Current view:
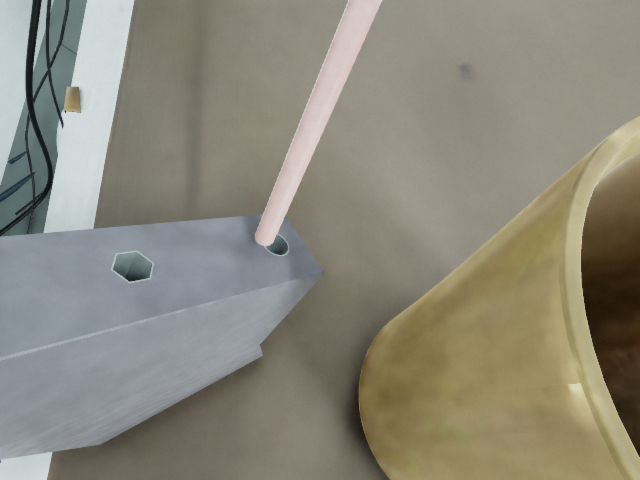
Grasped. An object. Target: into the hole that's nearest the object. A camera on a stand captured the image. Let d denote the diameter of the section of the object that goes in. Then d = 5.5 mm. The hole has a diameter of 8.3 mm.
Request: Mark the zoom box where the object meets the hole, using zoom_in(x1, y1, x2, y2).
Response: zoom_in(180, 170, 320, 310)
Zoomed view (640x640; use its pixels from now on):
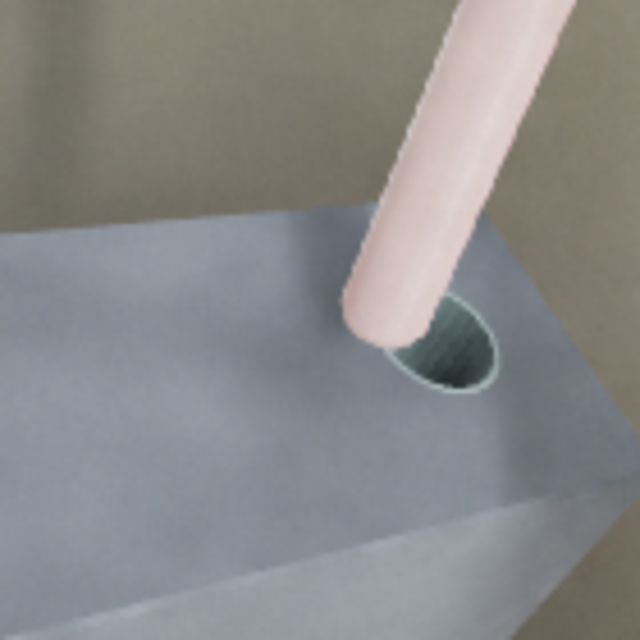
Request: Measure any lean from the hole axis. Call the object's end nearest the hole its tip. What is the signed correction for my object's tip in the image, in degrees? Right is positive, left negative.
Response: -10.0°
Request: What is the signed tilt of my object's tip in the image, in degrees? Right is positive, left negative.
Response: 10.0°
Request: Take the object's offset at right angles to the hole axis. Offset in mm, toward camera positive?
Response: 8 mm
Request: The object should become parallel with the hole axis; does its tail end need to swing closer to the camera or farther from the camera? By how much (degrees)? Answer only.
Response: 3.4° closer
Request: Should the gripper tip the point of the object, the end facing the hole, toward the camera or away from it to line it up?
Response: Away from it
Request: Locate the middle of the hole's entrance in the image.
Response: (435, 336)
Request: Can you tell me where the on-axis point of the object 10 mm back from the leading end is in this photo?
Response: (435, 193)
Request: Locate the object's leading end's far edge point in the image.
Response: (393, 309)
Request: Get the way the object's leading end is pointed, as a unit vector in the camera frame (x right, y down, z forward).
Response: [-0.39, 0.76, 0.52]
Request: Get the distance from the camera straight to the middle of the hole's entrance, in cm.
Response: 11.6 cm
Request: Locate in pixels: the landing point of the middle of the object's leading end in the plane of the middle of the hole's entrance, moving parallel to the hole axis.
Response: (348, 370)
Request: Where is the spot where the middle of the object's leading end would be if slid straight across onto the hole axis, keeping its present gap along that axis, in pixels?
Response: (464, 296)
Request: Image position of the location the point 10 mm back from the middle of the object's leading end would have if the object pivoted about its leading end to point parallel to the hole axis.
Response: (458, 214)
